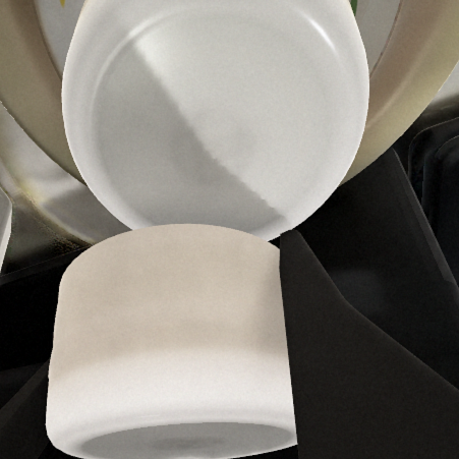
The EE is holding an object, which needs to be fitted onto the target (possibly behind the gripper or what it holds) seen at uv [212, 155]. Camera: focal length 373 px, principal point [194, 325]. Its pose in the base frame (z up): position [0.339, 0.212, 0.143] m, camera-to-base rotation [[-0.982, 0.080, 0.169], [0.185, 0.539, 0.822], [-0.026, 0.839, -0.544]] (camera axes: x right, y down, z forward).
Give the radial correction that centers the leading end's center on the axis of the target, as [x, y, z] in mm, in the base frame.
[-11.7, -29.8, 0.0]
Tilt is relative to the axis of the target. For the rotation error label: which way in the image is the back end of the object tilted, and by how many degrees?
Right, 4.9°
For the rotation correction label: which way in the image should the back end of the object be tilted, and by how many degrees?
Left, 4.9°
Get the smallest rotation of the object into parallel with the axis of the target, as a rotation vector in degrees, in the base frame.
[7, 4, 0]
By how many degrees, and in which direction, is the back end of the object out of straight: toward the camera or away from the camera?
5.7°, away from the camera
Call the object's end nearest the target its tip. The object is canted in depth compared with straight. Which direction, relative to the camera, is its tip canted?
Toward the camera
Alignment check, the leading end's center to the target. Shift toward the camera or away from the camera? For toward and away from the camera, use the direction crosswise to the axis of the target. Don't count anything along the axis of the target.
toward
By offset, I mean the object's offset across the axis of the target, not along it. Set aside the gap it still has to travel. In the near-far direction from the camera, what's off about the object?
It's too far from the camera.
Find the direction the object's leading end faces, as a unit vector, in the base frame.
[0.06, -0.12, -0.99]
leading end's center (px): [181, 304]
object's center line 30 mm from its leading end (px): [187, 437]
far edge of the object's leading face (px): [181, 350]
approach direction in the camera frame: [0.03, -0.84, 0.54]
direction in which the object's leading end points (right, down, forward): [-0.06, -0.89, 0.46]
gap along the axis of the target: 9.3 mm
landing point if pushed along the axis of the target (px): [183, 274]
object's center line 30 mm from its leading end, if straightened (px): [174, 433]
